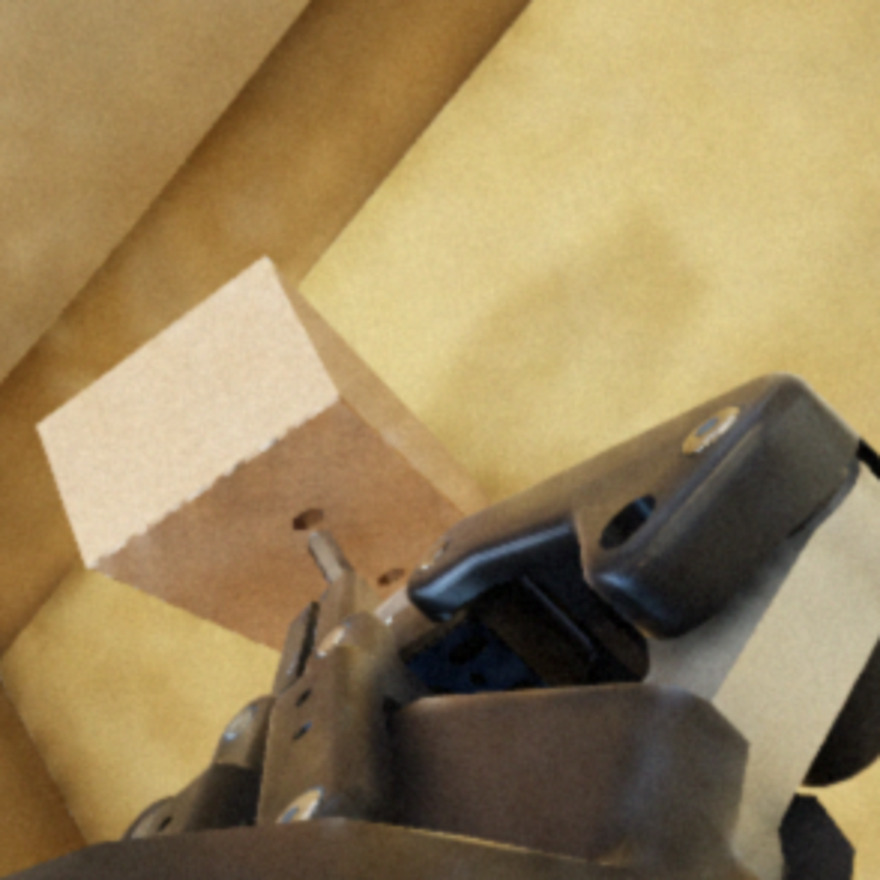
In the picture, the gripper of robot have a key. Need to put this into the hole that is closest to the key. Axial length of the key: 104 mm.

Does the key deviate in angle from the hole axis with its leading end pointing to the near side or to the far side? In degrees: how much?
Hard to tell from this view: probably between 7.0° to the near side and 21.0° to the far side. A closer look or another angle would help.
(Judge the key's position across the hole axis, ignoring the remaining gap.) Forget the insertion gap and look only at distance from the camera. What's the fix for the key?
Move it toward the camera.
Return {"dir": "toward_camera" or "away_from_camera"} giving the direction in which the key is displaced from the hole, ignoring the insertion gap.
{"dir": "away_from_camera"}
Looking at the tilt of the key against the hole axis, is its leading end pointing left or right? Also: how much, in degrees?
left, 4.6°
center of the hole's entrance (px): (308, 519)
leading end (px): (318, 539)
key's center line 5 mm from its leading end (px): (329, 558)
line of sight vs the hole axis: 61.1°
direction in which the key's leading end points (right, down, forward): [-0.39, -0.70, 0.60]
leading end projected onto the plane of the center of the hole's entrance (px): (313, 529)
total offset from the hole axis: 4 mm
